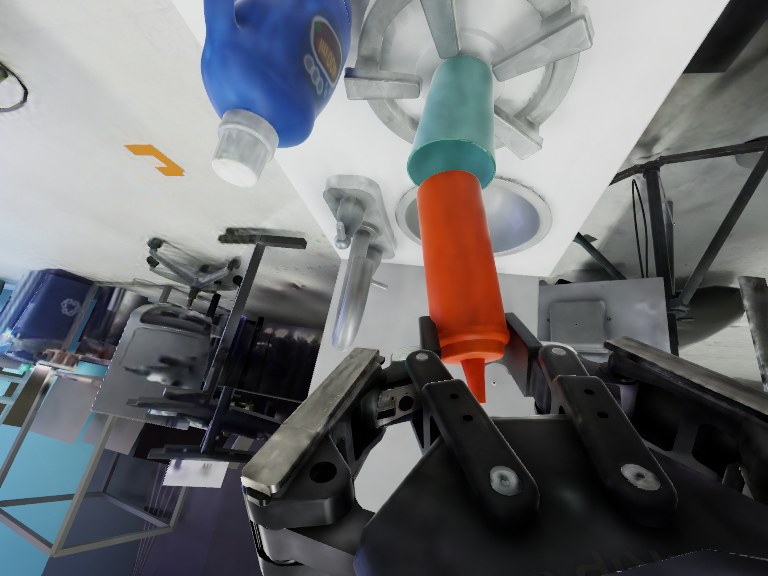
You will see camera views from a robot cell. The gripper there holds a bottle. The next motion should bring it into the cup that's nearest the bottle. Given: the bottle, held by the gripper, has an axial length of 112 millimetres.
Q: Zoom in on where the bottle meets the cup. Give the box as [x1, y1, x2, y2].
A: [260, 70, 600, 410]
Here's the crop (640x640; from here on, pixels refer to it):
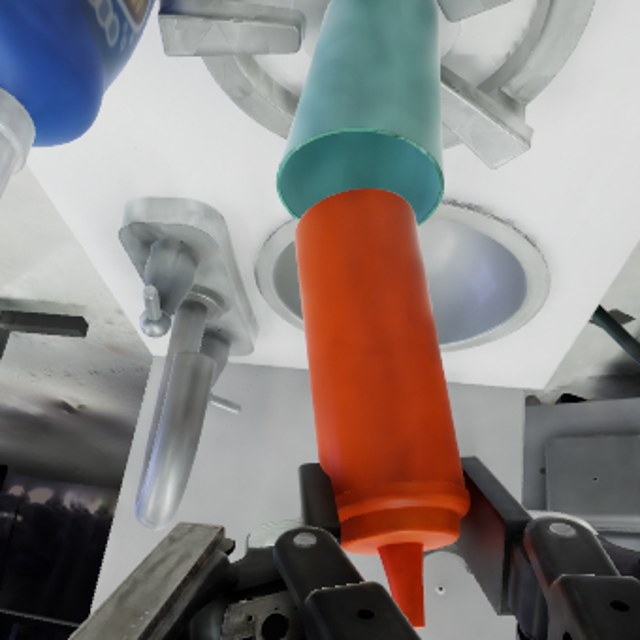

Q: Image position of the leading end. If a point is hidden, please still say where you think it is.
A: (353, 228)

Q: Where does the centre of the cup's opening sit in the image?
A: (357, 190)

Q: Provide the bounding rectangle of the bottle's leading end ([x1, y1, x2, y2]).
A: [294, 185, 415, 264]

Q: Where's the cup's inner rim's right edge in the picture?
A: (438, 198)

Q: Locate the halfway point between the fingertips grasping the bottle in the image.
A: (386, 494)

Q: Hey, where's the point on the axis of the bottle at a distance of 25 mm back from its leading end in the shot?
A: (364, 300)

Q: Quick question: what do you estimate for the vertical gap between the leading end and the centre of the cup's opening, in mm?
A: 11.0

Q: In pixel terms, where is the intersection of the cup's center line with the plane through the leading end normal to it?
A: (353, 221)

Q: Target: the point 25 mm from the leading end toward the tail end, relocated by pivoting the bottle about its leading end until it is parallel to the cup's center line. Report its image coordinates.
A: (343, 302)

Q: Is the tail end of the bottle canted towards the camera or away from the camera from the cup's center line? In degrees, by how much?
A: 3° towards

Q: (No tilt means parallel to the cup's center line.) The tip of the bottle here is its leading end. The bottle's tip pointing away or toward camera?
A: away

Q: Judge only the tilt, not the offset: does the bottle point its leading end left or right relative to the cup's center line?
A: left

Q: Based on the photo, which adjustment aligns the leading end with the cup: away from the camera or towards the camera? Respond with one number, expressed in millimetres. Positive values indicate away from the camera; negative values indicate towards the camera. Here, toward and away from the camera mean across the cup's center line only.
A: -2.9

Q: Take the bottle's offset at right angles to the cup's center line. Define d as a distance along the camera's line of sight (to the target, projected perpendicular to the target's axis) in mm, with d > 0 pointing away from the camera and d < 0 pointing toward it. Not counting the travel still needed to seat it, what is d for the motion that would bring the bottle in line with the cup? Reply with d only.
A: -2.9
